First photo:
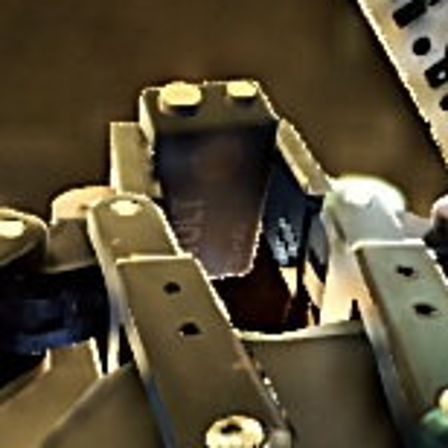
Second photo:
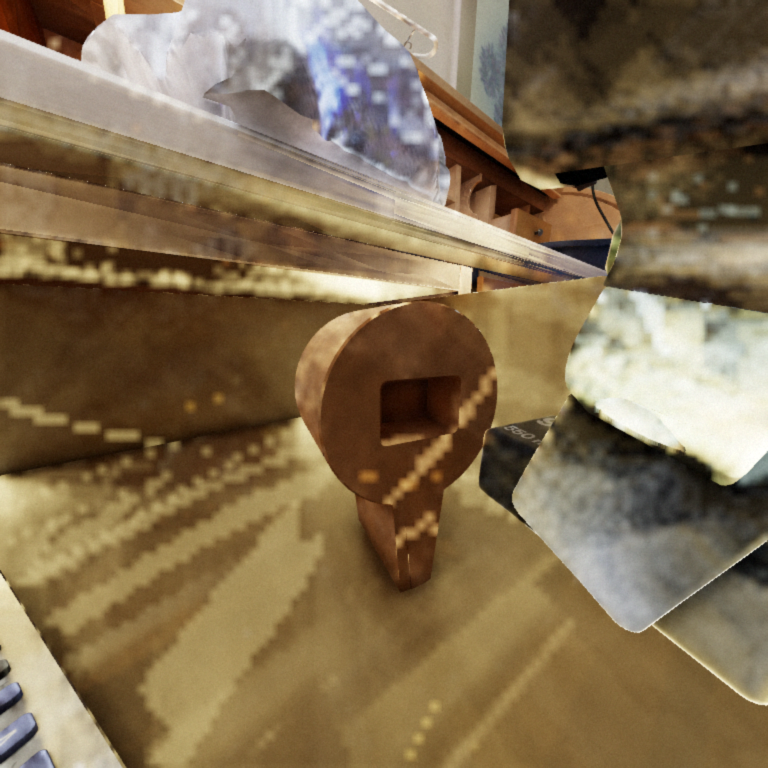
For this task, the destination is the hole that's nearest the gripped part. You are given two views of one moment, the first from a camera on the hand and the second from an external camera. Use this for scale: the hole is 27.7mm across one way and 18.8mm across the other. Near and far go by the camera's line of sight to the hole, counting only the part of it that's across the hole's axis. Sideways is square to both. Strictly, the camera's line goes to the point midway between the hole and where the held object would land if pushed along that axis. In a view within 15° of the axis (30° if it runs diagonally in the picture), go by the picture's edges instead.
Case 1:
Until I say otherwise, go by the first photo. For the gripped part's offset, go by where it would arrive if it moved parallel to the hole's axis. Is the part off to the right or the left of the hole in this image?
The left

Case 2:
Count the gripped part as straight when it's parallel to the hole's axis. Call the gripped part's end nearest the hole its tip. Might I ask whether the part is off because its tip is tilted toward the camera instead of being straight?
Yes

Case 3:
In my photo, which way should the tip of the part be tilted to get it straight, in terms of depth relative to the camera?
Away from the camera

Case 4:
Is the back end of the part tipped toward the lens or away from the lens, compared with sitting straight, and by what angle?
Away from the lens, 4°
